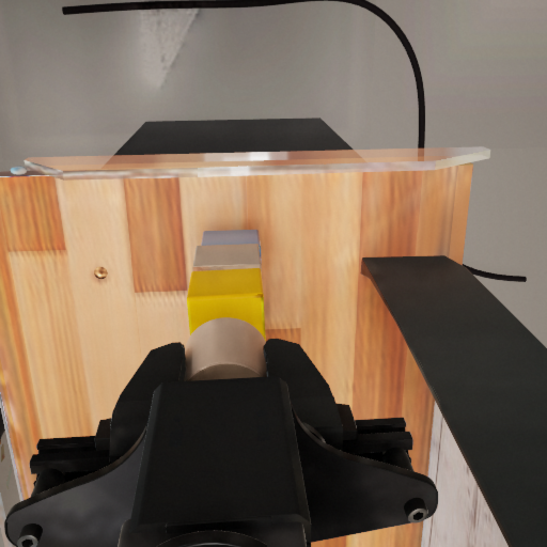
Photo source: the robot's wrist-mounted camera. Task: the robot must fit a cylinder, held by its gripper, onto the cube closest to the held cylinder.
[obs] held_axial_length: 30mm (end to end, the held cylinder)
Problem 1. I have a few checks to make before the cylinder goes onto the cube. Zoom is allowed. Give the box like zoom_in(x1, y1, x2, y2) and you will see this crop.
zoom_in(130, 240, 320, 430)
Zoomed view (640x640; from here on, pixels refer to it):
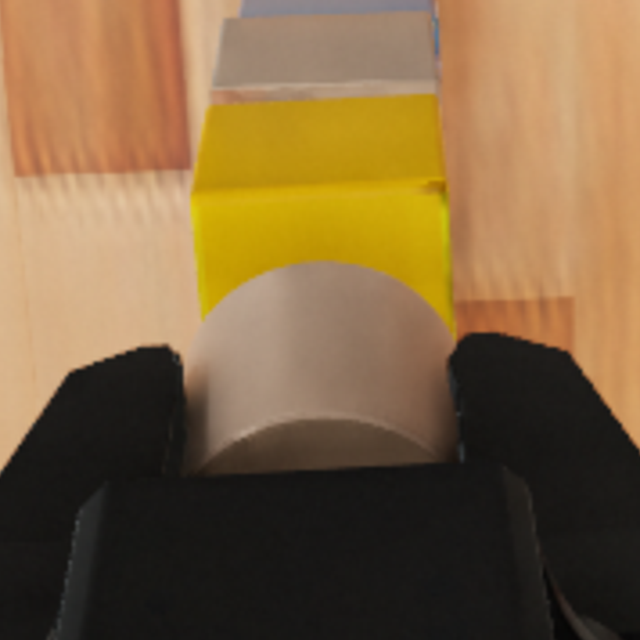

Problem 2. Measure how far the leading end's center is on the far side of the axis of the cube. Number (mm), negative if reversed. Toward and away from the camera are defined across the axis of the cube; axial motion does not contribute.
-3

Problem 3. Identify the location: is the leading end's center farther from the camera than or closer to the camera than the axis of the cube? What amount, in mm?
3 mm closer
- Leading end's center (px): (323, 384)
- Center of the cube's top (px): (326, 301)
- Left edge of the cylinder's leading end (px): (181, 384)
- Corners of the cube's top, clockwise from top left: (186, 196), (450, 181), (459, 402), (207, 417)
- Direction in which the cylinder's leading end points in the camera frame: [-0.07, -0.38, 0.92]
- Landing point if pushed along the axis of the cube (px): (324, 276)
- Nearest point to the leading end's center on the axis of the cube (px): (325, 411)
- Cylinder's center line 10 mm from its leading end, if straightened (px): (322, 434)
